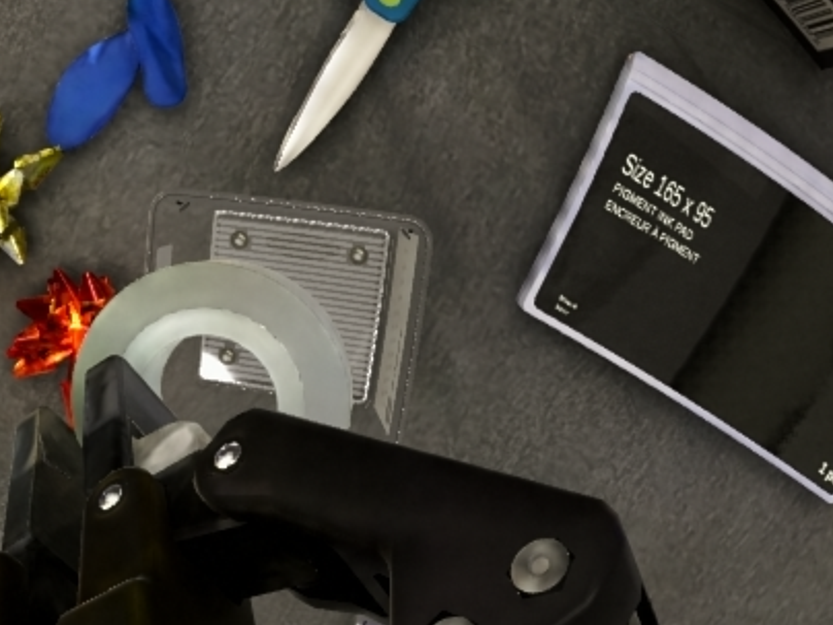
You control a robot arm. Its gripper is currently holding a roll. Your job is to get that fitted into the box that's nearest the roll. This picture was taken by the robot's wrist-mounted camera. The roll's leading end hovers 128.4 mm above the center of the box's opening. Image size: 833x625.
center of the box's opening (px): (275, 343)
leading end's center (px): (223, 390)
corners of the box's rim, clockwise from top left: (155, 192), (428, 225), (386, 491), (133, 449)
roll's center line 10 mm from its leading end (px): (214, 398)
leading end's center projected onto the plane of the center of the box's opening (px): (279, 293)
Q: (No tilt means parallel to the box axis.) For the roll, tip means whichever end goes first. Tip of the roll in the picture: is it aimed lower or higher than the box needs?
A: lower
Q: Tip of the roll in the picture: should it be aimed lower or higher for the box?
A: higher
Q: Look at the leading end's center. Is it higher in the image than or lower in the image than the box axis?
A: higher
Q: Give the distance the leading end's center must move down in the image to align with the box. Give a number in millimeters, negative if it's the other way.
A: +17.9
